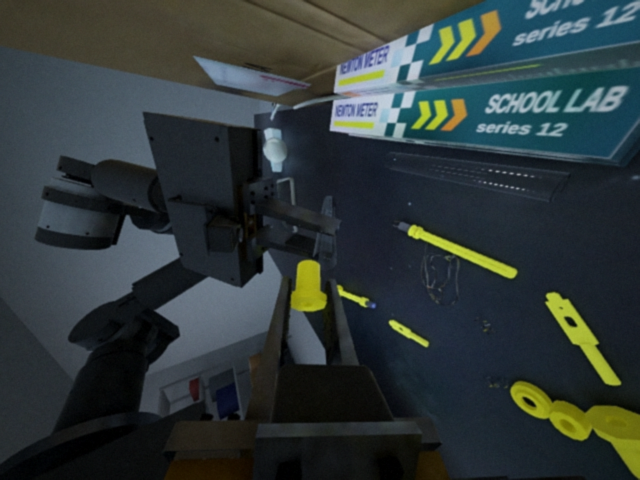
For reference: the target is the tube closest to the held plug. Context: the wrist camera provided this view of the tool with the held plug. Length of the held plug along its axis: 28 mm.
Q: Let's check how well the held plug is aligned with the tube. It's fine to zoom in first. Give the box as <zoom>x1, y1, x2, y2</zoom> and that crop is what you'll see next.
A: <zoom>250, 220, 350, 320</zoom>
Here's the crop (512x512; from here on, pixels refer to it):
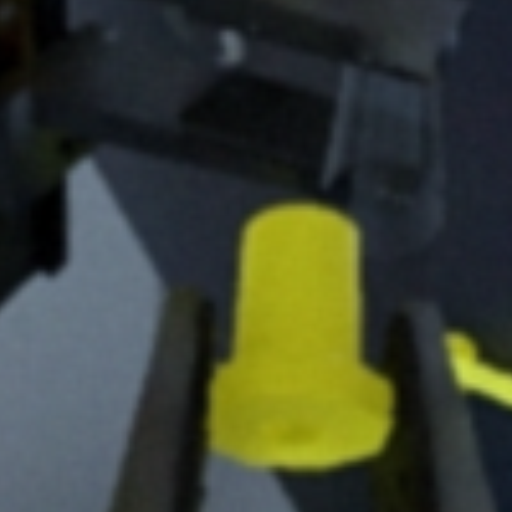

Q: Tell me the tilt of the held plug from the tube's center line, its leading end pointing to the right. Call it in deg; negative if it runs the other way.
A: -6.1

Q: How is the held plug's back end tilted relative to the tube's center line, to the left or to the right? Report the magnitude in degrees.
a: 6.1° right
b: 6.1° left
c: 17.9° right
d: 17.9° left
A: a

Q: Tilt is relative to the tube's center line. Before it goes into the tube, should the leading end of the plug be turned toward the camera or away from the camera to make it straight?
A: away

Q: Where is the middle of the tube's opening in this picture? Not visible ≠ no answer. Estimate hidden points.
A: x=382, y=215

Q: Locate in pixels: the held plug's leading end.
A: x=301, y=235

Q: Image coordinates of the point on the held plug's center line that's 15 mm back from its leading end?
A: x=297, y=333

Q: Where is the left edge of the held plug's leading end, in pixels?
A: x=244, y=233

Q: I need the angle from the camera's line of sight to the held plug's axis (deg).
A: 58.2

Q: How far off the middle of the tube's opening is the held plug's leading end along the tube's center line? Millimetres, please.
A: 6 mm

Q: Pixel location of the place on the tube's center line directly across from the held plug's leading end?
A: x=381, y=240

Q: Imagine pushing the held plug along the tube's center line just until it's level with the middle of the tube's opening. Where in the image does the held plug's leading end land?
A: x=306, y=210
